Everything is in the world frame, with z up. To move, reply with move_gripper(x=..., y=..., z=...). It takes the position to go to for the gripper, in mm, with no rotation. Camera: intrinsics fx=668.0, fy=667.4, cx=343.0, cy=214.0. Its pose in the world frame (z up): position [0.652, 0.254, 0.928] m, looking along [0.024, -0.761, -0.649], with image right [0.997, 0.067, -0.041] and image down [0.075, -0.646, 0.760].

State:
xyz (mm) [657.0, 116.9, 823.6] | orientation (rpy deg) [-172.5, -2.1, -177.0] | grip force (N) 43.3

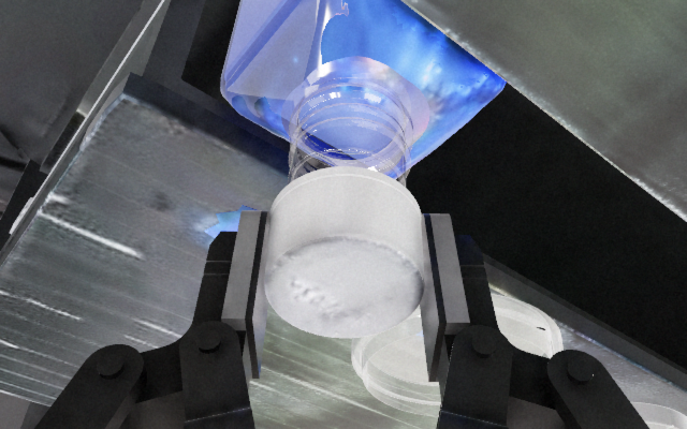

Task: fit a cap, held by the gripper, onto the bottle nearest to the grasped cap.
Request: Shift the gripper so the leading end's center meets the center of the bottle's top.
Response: move_gripper(x=656.9, y=113.1, z=807.8)
